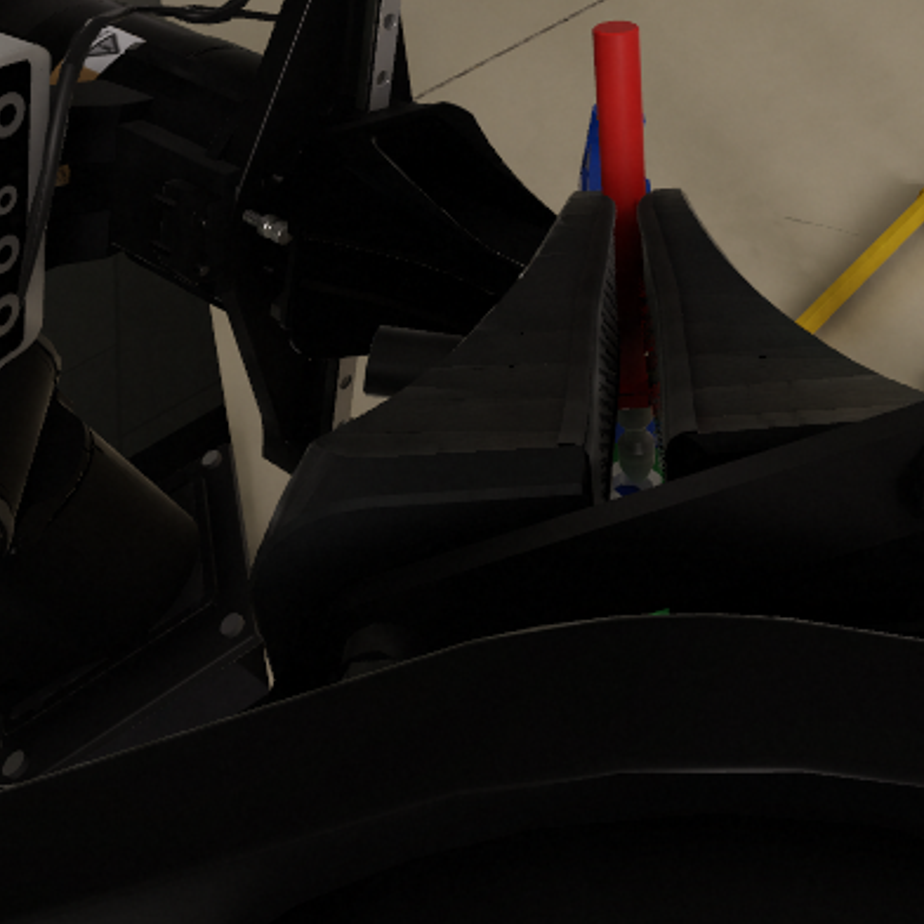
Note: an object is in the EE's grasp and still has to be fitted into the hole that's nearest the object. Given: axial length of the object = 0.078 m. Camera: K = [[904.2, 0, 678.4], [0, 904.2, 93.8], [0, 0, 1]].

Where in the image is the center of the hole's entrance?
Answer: (633, 485)
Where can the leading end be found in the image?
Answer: (637, 477)
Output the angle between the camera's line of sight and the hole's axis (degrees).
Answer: 48
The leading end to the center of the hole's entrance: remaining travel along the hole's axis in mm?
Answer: 2 mm
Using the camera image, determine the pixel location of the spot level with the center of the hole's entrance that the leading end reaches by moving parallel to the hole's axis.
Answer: (635, 486)
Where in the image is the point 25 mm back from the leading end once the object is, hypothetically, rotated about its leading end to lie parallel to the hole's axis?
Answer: (669, 351)
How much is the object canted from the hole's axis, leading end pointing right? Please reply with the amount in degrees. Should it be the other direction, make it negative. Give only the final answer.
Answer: 13
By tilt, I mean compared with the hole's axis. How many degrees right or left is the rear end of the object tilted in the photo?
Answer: 13° left.
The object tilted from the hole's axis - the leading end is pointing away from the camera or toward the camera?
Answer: Away
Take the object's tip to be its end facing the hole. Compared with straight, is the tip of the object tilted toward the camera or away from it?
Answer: The tip is tilted 4° away from the camera.
